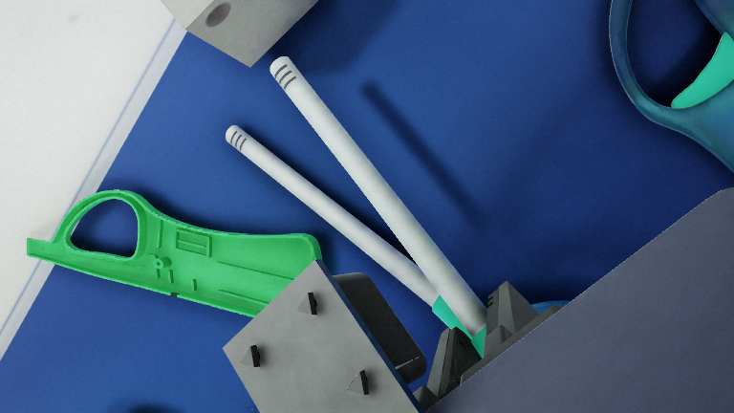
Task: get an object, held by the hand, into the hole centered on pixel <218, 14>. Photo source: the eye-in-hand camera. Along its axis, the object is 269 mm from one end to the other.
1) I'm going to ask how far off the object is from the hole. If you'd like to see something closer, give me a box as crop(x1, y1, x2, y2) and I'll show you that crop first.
crop(190, 0, 380, 190)
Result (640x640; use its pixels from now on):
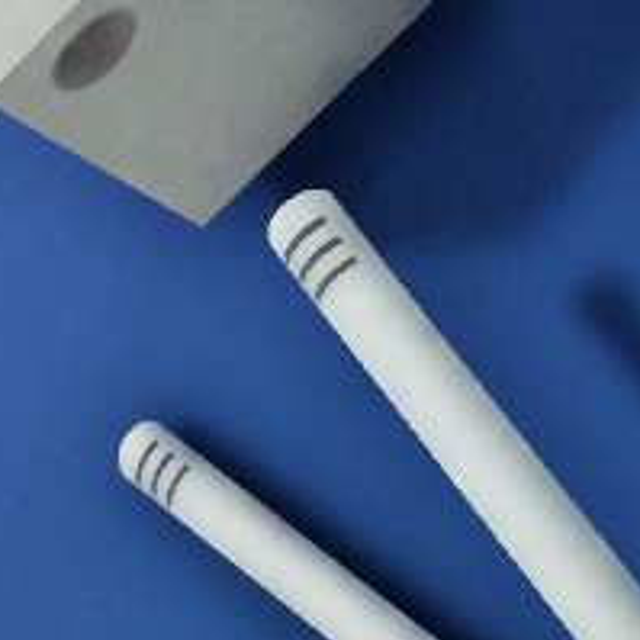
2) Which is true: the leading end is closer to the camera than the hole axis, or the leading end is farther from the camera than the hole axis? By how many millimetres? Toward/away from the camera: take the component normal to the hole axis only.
Farther, 12.7 mm
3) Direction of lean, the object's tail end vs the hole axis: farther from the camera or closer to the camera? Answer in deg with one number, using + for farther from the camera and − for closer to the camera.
-1
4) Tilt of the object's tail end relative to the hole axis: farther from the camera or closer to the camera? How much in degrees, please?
Closer, 1°
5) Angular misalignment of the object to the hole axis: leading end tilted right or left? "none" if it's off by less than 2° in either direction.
none
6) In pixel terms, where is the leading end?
(294, 211)
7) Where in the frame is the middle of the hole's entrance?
(96, 50)
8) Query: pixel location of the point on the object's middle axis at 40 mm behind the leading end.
(541, 508)
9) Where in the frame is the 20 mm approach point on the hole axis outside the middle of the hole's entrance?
(221, 199)
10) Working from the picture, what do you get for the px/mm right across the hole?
10.5
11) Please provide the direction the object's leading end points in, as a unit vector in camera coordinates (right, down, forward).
[-0.62, -0.76, 0.21]
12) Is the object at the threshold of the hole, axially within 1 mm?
No
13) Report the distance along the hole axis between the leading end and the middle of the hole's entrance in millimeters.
19.5 mm
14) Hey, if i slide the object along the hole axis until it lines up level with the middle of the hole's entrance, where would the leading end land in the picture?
(178, 74)
